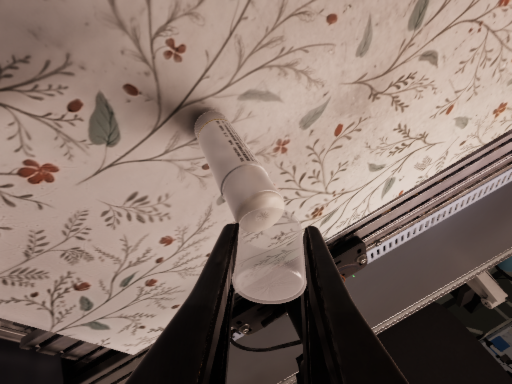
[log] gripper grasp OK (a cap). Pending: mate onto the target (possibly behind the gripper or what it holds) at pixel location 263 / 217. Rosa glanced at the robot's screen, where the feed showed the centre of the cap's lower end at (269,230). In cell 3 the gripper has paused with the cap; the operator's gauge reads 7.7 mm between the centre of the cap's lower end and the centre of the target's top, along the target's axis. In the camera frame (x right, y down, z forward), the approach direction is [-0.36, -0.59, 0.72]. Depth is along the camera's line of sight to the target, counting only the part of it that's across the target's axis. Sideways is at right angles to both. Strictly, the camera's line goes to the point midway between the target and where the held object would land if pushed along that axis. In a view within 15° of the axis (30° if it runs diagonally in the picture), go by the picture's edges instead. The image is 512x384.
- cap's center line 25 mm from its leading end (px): (268,285)
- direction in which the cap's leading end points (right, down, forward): [0.05, -0.64, 0.77]
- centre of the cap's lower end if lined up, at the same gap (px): (270,229)
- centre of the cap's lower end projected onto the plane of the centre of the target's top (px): (262,217)

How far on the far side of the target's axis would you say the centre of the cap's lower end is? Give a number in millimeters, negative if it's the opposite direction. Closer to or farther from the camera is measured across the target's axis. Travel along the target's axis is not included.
0.1

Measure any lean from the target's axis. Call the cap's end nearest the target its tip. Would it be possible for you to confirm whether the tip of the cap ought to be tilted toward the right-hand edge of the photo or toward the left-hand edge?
It ought to be tilted toward the left-hand edge.

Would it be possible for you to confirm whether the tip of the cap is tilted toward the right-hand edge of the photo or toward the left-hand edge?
It is tilted toward the right-hand edge.
